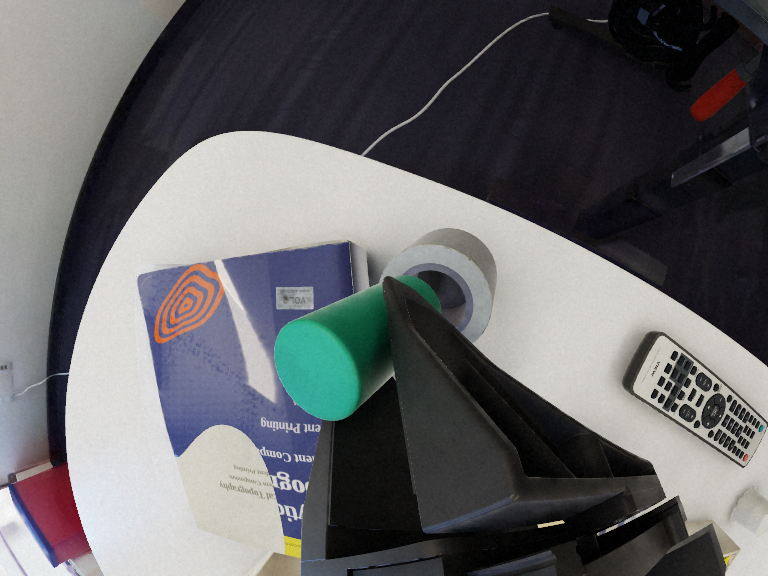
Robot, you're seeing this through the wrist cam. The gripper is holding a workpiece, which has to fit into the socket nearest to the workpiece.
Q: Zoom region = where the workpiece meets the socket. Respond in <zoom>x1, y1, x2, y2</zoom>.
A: <zoom>220, 250, 500, 530</zoom>
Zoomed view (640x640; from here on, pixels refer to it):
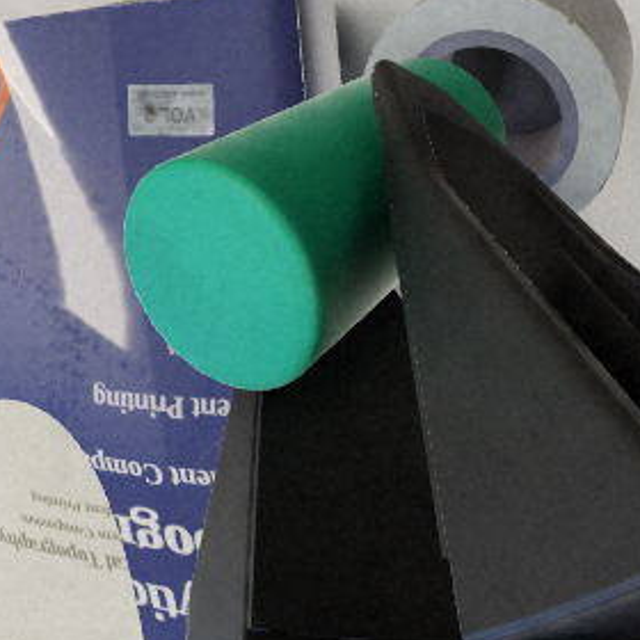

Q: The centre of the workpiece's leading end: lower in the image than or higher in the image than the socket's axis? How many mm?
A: higher, 3 mm

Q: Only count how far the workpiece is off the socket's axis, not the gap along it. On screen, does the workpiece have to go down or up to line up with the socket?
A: Down

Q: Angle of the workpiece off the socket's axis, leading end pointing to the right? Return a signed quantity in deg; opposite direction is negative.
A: 7

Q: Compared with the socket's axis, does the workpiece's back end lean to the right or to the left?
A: left

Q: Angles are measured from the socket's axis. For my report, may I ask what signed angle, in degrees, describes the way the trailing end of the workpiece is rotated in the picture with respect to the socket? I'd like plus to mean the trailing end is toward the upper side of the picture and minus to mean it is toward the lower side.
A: +6°
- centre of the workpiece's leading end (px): [430, 137]
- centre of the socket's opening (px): [485, 121]
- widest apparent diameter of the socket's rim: 155 px
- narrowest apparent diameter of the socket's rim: 139 px
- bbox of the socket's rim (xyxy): [412, 46, 562, 191]
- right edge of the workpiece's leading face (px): [507, 152]
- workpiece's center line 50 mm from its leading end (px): [262, 243]
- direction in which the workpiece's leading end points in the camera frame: [0.47, -0.21, 0.86]
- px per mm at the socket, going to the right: 4.9
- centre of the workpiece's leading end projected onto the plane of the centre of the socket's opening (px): [457, 101]
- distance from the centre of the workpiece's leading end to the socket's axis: 7 mm
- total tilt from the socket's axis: 10 degrees
